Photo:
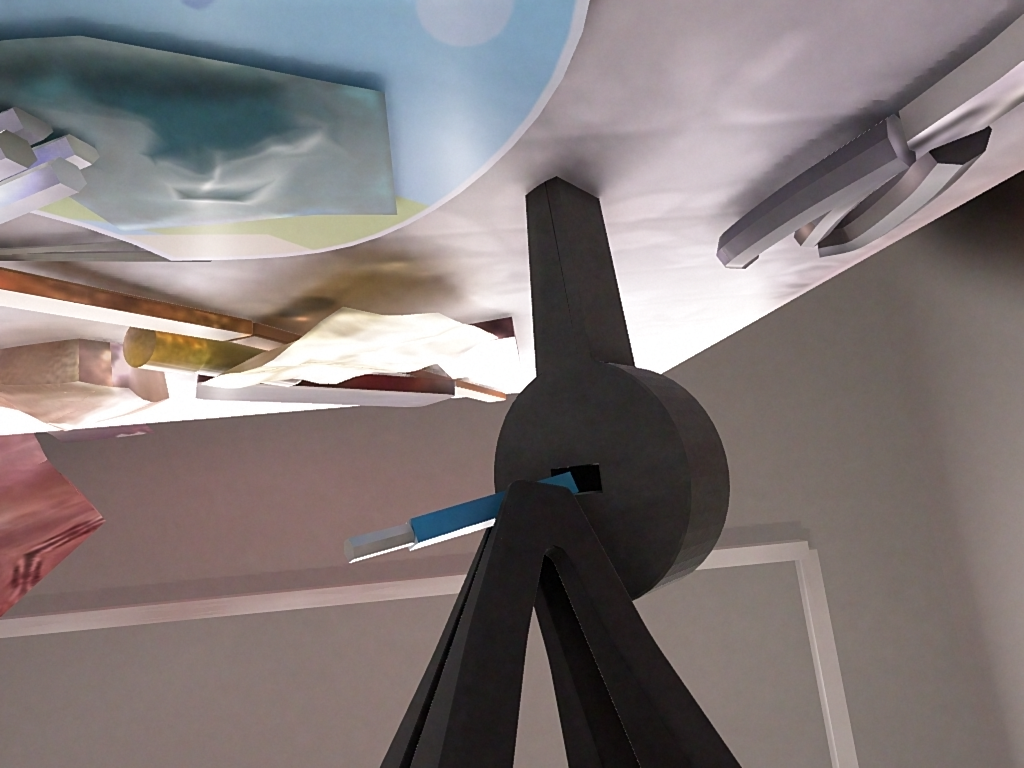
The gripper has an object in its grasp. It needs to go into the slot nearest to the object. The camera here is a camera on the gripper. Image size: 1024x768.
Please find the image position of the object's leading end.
(562, 489)
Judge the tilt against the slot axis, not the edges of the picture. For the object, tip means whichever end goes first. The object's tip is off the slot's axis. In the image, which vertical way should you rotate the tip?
Down
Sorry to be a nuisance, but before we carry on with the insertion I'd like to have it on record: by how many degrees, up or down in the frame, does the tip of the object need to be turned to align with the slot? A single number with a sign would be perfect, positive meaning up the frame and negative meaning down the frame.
-7°
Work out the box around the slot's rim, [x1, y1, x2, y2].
[550, 462, 602, 496]
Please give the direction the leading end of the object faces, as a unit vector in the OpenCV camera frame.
[0.80, -0.10, 0.60]
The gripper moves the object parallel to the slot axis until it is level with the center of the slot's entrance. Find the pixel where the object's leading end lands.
(587, 486)
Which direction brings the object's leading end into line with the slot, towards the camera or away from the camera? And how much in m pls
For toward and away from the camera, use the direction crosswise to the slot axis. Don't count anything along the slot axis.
0.003 m away
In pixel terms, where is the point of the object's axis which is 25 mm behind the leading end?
(474, 515)
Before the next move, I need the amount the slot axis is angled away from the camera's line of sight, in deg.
38
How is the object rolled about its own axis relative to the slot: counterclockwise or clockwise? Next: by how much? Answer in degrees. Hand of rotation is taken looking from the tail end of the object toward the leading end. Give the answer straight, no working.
17 degrees counterclockwise
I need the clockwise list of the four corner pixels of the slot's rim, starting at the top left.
(550, 468), (598, 462), (602, 492), (553, 496)
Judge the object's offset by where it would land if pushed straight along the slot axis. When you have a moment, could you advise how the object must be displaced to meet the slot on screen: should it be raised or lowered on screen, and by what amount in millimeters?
Raised, 2 mm
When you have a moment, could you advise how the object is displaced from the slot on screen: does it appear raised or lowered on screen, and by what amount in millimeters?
Lowered, 2 mm
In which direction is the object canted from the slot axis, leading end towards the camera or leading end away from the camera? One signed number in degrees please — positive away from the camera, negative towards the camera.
-10
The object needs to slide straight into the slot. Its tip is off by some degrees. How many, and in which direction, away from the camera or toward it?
10 degrees, toward the camera.
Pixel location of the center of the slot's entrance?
(575, 480)
